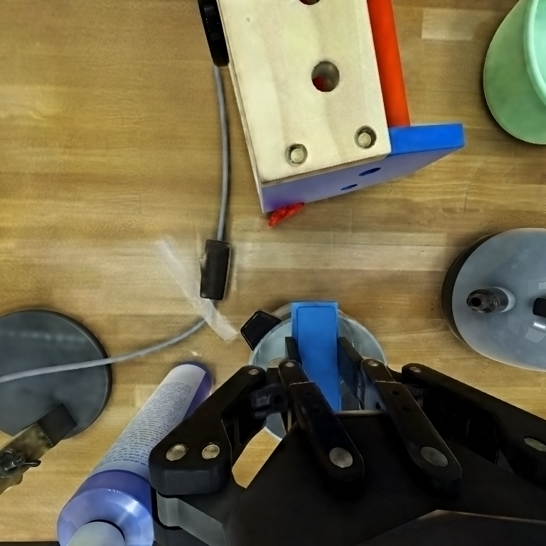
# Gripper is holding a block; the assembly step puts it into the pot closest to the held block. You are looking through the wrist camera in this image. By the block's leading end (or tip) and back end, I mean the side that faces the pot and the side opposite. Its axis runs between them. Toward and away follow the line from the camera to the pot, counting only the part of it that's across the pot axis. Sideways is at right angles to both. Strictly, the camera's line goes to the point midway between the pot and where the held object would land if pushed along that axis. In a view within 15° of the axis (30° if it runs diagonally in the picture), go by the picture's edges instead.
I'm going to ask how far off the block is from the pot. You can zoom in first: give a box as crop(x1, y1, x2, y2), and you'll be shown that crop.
crop(160, 200, 480, 520)
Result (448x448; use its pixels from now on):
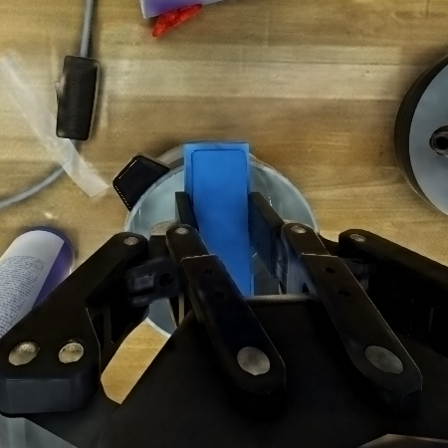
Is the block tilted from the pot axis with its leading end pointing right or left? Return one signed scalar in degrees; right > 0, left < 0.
-3.6
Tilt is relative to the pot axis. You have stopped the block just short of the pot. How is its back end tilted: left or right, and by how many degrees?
Right, 3.6°
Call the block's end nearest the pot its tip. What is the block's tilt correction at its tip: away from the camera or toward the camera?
The tip needs 10.1° toward the camera.
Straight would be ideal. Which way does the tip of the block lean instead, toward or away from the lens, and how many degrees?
Away from the lens, 10.1°
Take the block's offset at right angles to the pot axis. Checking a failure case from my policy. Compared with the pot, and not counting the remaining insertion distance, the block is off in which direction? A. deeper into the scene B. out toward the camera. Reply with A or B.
B
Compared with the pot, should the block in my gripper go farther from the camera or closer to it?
It should go farther from the camera.
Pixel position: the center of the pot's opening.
(220, 257)
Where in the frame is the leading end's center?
(215, 236)
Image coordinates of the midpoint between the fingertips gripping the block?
(216, 210)
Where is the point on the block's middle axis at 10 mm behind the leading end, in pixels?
(220, 243)
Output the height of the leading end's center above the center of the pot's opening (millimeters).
28.7 mm
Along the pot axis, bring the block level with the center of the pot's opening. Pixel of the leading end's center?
(206, 211)
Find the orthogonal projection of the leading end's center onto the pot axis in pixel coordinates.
(232, 288)
